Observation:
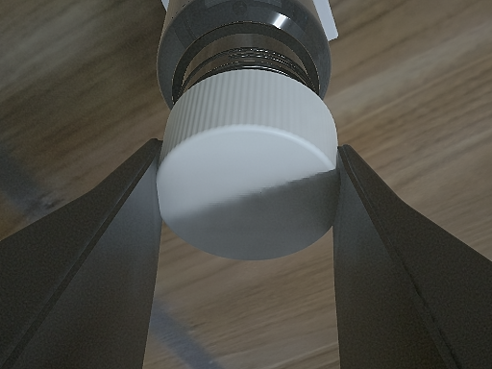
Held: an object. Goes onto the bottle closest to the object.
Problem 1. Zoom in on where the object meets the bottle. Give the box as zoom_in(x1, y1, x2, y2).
zoom_in(80, 0, 370, 290)
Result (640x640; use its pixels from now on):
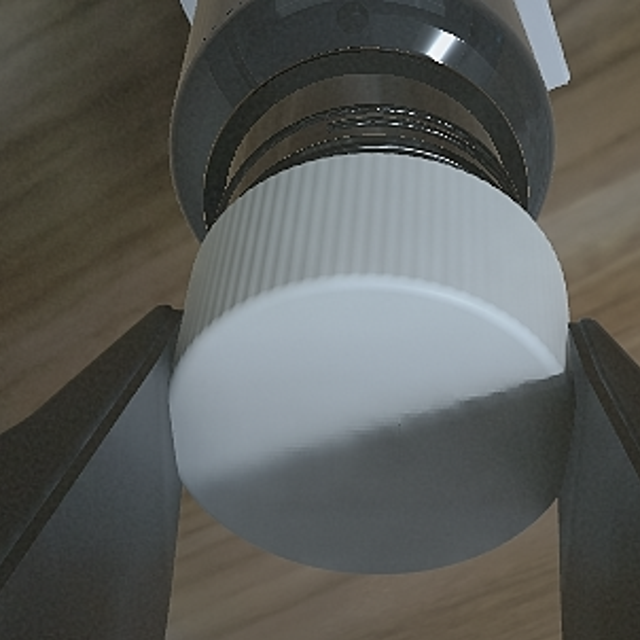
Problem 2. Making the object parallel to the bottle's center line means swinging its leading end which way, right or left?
left
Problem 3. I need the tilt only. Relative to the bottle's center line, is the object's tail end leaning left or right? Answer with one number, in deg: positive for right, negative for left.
-5
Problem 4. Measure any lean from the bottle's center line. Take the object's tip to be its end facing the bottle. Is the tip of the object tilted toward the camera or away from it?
toward
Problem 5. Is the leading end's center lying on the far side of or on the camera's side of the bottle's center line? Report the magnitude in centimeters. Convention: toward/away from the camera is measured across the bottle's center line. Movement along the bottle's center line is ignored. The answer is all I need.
camera's side, 0.01 cm
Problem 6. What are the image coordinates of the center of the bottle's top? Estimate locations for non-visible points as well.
(372, 290)
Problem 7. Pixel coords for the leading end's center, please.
(377, 313)
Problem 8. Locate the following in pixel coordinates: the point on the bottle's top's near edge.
(361, 139)
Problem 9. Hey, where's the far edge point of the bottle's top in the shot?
(381, 419)
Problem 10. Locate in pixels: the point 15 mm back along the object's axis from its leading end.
(371, 419)
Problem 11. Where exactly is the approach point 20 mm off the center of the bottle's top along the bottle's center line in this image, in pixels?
(380, 408)
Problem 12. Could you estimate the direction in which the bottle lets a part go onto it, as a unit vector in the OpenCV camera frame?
[-0.03, -0.60, 0.80]
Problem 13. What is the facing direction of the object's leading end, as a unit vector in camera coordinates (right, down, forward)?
[0.04, -0.69, 0.72]
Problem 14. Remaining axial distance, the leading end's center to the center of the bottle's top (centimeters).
0.47 cm
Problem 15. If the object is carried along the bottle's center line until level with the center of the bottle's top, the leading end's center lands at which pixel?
(375, 289)
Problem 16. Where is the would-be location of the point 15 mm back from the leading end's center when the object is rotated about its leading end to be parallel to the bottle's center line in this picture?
(384, 405)
